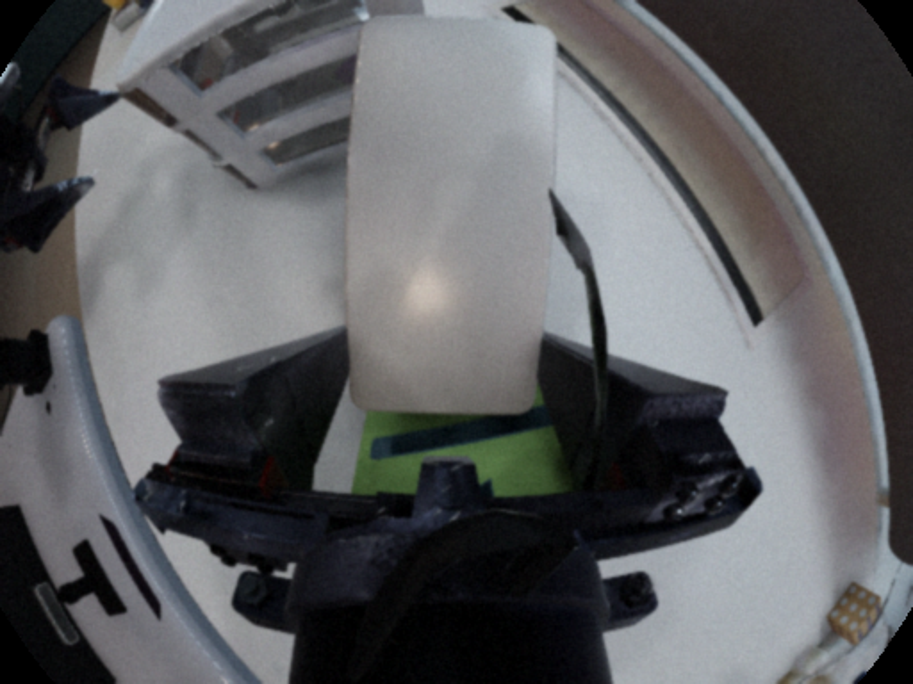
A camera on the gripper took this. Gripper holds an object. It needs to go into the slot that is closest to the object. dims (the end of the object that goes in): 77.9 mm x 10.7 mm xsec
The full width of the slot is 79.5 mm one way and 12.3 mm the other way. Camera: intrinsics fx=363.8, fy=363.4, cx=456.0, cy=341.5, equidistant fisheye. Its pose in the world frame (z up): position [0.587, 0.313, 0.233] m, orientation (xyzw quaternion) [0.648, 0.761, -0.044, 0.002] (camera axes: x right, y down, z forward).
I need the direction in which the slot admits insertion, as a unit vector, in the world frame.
[0.79, 0.30, -0.54]

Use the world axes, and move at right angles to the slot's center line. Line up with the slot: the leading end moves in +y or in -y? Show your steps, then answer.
Move right ≈ 10.9 mm, along [-0.41, 0.91, -0.09]
Move away from the camera ≈ -0.1 mm, along [-0.46, -0.29, -0.84]
y: 10.9 × 0.91 + -0.1 × -0.29 = 9.9 mm
Answer: +y

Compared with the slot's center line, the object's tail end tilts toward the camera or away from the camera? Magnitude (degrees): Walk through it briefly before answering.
If it were straight, the object would be seen about 52° from end-on
It's seen about 62° from end-on
Its tail end leans 62 - 52 = 10° away from the camera, so its leading end points toward the camera
Answer: 10 deg away

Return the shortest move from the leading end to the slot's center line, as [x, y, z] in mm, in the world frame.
[-4.4, 9.9, -0.9]

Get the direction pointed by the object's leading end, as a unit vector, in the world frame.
[0.93, 0.09, -0.35]

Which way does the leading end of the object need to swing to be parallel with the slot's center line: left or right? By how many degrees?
15 deg right

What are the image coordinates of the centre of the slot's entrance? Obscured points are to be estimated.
x=474, y=431

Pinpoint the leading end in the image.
x=442, y=410

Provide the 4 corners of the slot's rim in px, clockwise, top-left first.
x=391, y=437, x=555, y=404, x=562, y=420, x=389, y=455

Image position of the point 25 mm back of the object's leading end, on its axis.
x=444, y=355

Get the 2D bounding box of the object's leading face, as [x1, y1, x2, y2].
[358, 402, 527, 416]

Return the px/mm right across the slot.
2.2

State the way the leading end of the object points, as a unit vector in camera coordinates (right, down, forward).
[-0.04, 0.95, 0.29]

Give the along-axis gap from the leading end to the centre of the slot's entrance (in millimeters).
16.1

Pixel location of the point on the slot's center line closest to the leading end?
x=467, y=404

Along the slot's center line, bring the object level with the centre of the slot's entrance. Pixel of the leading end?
x=450, y=437

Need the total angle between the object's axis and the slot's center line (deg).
18
